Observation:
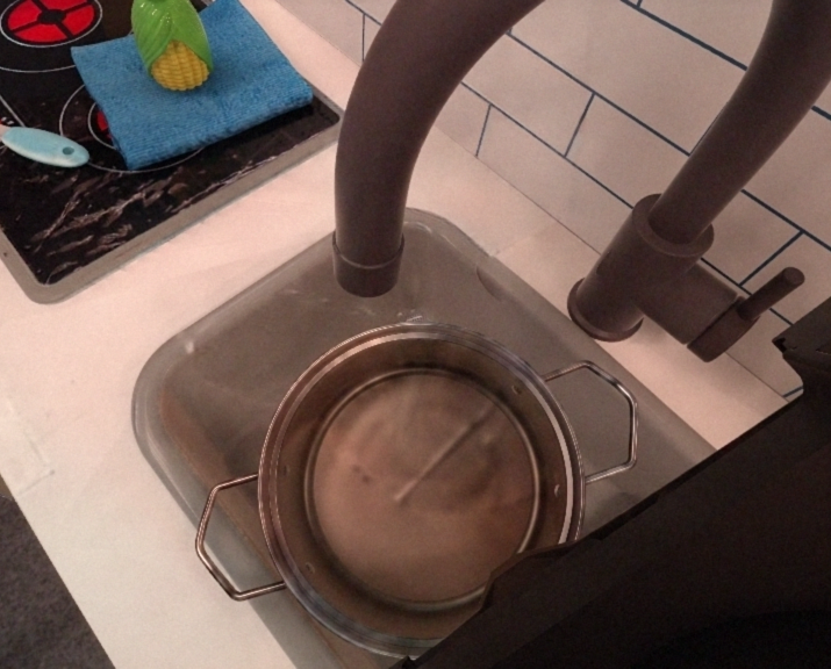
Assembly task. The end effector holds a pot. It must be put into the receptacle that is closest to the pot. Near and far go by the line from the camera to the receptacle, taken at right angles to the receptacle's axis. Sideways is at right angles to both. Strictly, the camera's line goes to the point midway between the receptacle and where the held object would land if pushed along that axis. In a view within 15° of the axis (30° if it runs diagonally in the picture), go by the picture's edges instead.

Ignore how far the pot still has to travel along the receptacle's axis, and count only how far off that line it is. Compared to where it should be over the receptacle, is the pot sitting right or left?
left
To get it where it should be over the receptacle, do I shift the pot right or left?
right
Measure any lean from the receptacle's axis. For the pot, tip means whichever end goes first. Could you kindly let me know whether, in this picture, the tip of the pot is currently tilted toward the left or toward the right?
The tip is tilted toward the right.
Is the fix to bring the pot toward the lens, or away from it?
Away from the lens, 21.3 mm.
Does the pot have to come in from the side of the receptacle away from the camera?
No
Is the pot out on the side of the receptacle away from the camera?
No
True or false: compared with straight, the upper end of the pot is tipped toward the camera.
True
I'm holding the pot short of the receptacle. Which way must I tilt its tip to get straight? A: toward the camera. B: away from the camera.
A
